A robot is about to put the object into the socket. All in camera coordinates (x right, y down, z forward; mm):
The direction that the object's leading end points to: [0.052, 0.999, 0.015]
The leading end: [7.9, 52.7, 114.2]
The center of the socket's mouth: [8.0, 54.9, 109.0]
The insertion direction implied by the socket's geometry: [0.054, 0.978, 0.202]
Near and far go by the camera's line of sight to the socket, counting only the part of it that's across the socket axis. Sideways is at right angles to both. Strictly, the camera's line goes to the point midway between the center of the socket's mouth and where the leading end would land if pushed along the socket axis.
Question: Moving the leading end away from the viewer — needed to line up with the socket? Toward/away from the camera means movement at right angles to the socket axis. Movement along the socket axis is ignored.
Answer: No

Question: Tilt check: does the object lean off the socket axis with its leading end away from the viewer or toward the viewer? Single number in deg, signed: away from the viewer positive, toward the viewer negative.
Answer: -10.8

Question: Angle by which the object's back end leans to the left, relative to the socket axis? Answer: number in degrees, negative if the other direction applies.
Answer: +0.4
